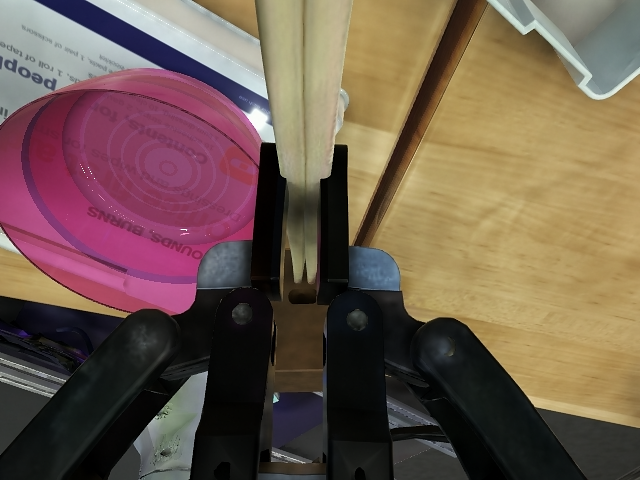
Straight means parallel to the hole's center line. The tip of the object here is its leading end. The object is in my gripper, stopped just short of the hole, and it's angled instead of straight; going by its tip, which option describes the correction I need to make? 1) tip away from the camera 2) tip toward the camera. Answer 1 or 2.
2

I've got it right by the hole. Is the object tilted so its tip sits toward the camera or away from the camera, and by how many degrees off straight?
Tip away from the camera, 18°

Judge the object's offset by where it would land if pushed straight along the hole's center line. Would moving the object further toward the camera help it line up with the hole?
Yes

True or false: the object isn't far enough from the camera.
False

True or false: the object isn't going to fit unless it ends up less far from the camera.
True

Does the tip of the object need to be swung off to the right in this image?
Yes.

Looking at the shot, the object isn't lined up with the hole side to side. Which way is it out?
Right

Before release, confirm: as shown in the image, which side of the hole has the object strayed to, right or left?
Right

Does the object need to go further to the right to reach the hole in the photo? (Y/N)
N
